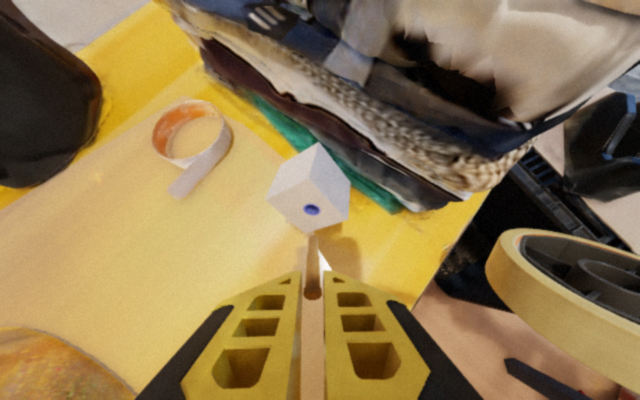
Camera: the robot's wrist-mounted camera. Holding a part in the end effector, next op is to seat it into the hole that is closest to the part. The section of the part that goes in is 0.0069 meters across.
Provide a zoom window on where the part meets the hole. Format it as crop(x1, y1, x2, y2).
crop(260, 180, 380, 300)
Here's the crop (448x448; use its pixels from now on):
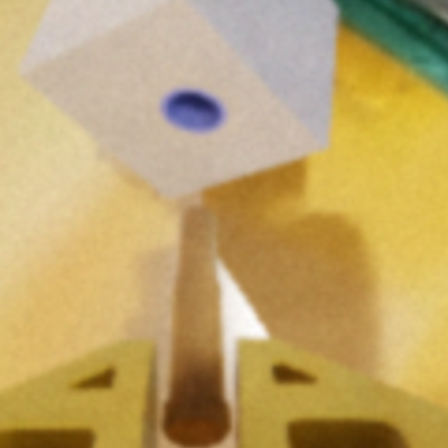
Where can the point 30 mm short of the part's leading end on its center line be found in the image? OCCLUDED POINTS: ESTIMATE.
(196, 394)
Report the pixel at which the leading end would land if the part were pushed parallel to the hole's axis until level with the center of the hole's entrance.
(217, 115)
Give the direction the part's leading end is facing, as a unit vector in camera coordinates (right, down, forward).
[-0.03, -0.59, 0.80]
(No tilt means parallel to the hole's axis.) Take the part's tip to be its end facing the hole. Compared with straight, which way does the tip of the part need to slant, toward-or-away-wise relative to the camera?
Toward the camera
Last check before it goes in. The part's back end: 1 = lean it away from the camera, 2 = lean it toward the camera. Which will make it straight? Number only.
1
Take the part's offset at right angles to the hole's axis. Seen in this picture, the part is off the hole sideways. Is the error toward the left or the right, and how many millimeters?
Toward the right, 4.3 mm
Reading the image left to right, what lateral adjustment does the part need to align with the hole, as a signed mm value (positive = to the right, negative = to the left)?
-4.3 mm
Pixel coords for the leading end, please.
(197, 215)
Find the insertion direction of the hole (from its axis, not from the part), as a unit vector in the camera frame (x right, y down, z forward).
[0.15, -0.72, 0.68]
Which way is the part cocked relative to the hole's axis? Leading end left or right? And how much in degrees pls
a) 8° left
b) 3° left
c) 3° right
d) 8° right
a
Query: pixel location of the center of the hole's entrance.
(193, 111)
